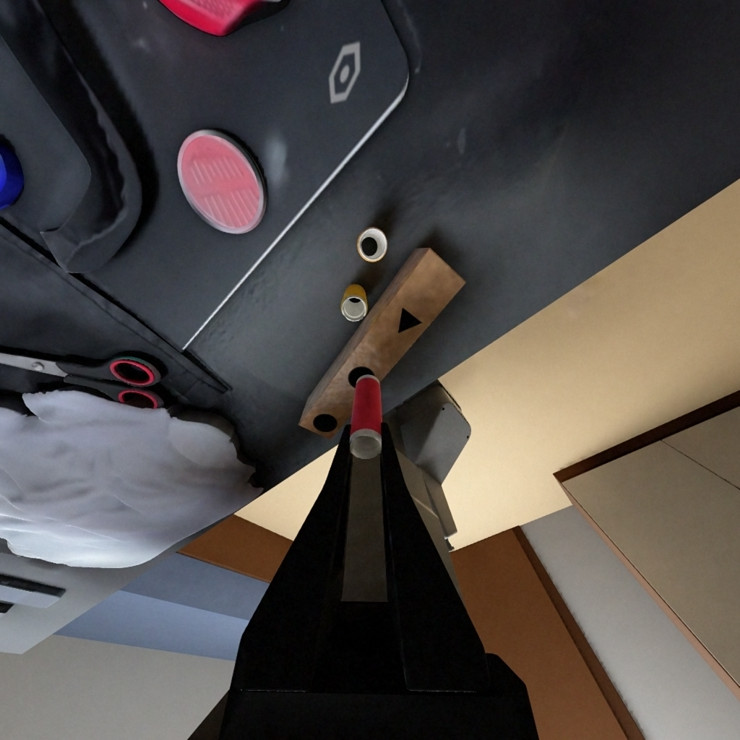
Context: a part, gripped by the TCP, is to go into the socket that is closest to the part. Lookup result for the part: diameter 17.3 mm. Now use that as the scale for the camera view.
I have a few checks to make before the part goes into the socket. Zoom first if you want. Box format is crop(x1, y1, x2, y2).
crop(310, 300, 460, 450)
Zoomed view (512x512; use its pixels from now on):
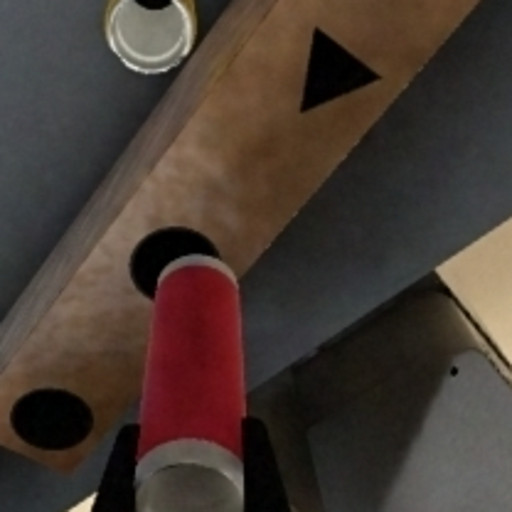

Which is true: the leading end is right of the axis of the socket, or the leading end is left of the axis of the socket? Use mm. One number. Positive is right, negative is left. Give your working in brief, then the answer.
Leading end at [197, 288], socket at [175, 267]
Gap along the axis ≈ 30.4 mm
Pushed straight in, it lands at [192, 222]
Its miss has a component of 19.4 px right
Scale that way ≈ 3.98 px/mm
Offset = 19.4 / 3.98 = 4.9 mm
Answer: 4.9

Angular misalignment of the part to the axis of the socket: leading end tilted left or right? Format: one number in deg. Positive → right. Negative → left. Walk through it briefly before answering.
Leading end at [197, 288]
50 mm back along its center line: [191, 465]
If it were straight, that would be at [209, 465]
The difference has a component of 18.5 px left
At about 6.62 px/mm, that's 18.5 / 6.62 = 2.8 mm
Its back end leans asin(2.8 / 50) = 3° that way, so its leading end points right
Answer: 3

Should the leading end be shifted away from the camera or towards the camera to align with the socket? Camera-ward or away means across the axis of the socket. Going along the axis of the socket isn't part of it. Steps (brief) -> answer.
Leading end at [197, 288], socket at [175, 267]
Gap along the axis ≈ 30.4 mm
Pushed straight in, it lands at [192, 222]
Its miss has a component of 44.4 px towards the camera
Scale that way ≈ 3.48 px/mm
Offset = 44.4 / 3.48 = 12.8 mm
Answer: away

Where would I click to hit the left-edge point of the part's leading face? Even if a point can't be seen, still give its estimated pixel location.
[157, 288]

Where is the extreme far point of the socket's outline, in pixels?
[177, 302]

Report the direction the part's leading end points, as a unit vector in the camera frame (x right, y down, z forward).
[0.01, -0.48, 0.88]

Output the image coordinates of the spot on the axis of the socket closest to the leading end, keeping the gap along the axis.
[176, 338]
